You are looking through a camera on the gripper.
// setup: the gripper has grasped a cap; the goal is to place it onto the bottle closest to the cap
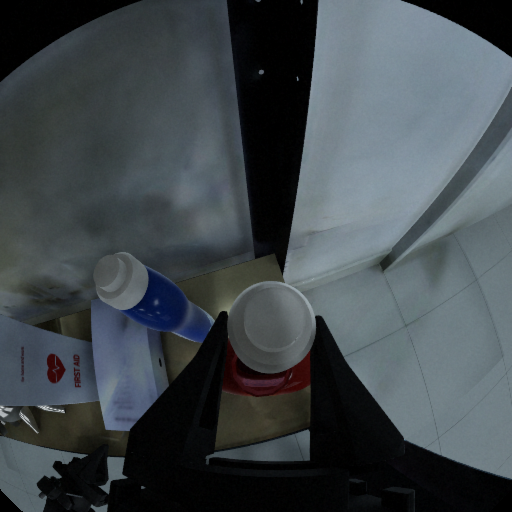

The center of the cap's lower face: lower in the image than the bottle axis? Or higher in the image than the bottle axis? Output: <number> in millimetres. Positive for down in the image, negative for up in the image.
-20.5
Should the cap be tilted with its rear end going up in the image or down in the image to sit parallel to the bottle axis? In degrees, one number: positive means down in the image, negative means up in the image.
4
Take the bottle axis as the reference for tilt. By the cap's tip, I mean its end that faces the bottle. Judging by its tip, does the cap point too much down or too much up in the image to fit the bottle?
down
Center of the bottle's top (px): (261, 366)
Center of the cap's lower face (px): (270, 331)
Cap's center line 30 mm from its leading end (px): (273, 318)
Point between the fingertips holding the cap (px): (271, 319)
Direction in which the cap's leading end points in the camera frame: [0.01, 0.49, 0.87]
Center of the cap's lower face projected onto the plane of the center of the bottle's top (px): (269, 335)
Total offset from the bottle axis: 21.2 mm
